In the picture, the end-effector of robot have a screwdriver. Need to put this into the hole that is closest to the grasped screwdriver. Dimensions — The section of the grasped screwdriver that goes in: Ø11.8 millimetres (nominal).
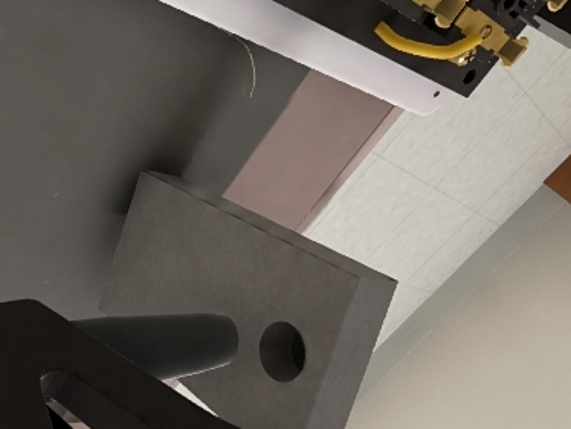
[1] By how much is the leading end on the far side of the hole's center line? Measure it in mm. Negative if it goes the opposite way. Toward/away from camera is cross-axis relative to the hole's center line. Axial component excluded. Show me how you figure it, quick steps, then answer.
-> Leading end at (225, 338), hole at (281, 351)
Gap along the axis ≈ 20.8 mm
Pushed straight in, it lands at (286, 336)
Its miss has a component of 6.3 px closer to the camera
Scale that way ≈ 3.33 px/mm
Offset = 6.3 / 3.33 = 1.9 mm
Answer: -1.9

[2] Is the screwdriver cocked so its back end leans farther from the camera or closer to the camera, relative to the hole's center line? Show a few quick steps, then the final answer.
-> Leading end at (225, 338)
20 mm back along its center line: (155, 346)
If it were straight, that would be at (151, 340)
The difference has a component of 3.9 px closer to the camera
At about 3.4 px/mm, that's 3.9 / 3.4 = 1.1 mm
Its back end leans asin(1.1 / 20) = 3° that way, so its leading end points farther from the camera
Answer: closer

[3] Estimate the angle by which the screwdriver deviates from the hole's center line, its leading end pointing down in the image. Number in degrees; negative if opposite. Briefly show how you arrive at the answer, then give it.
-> Leading end at (225, 338)
20 mm back along its center line: (155, 346)
If it were straight, that would be at (151, 340)
The difference has a component of 6.2 px down in the image
At about 5.53 px/mm, that's 6.2 / 5.53 = 1.1 mm
Its back end leans asin(1.1 / 20) = 3° that way, so its leading end points up in the image
Answer: -3
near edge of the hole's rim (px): (305, 350)
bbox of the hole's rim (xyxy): [259, 321, 305, 382]
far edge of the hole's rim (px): (259, 352)
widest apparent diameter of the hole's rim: 62 px
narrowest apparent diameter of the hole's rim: 46 px
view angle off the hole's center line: 39°
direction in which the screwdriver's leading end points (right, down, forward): [0.66, 0.12, 0.74]
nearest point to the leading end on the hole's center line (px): (219, 355)
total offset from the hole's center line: 3.8 mm
